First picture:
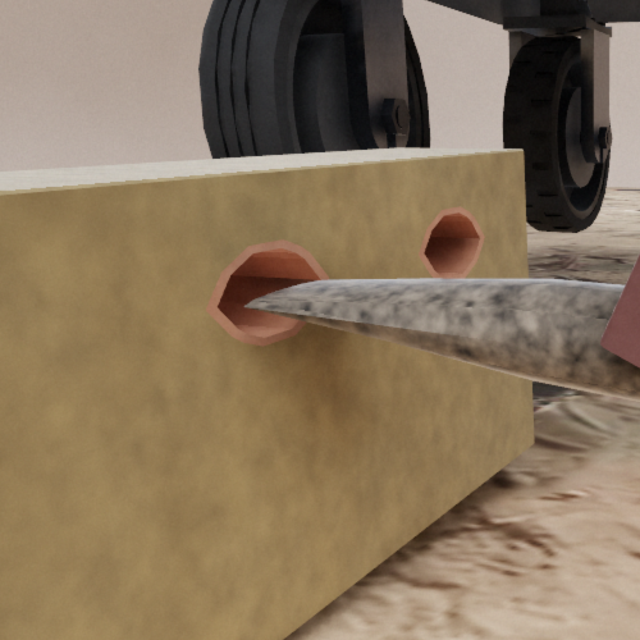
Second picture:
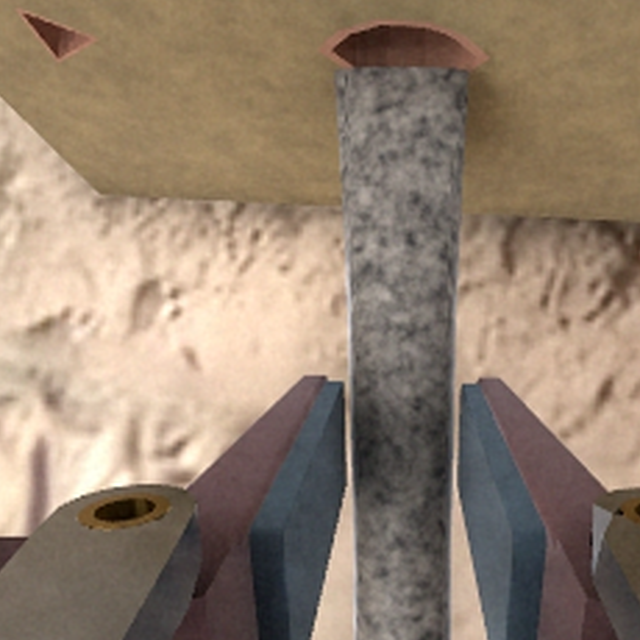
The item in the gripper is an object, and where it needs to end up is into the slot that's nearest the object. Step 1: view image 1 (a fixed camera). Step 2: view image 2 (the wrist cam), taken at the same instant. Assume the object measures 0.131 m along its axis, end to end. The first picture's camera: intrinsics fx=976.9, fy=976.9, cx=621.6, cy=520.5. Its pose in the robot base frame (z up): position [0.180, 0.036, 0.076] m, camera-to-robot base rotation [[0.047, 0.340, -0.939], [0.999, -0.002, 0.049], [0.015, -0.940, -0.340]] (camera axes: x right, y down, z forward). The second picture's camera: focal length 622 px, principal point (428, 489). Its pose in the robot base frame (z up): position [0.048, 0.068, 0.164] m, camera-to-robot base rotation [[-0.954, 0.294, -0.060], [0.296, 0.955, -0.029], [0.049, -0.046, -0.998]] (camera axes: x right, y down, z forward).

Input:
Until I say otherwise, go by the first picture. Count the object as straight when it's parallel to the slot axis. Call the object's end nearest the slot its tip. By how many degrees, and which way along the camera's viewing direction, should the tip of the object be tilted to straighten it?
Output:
4° away from the camera
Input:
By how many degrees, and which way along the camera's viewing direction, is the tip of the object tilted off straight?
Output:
4° toward the camera
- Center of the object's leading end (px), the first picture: (289, 293)
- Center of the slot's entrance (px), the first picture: (273, 292)
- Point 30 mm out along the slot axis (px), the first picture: (448, 302)
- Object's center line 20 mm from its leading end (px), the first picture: (408, 310)
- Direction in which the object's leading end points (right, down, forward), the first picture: [-0.96, -0.18, 0.20]
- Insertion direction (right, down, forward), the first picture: [-0.95, -0.12, 0.28]
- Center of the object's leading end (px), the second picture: (401, 70)
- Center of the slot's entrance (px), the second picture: (403, 54)
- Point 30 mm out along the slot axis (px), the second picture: (394, 218)
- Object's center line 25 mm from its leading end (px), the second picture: (401, 213)
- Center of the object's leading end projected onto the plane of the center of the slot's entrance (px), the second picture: (402, 53)
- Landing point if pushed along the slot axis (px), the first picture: (272, 292)
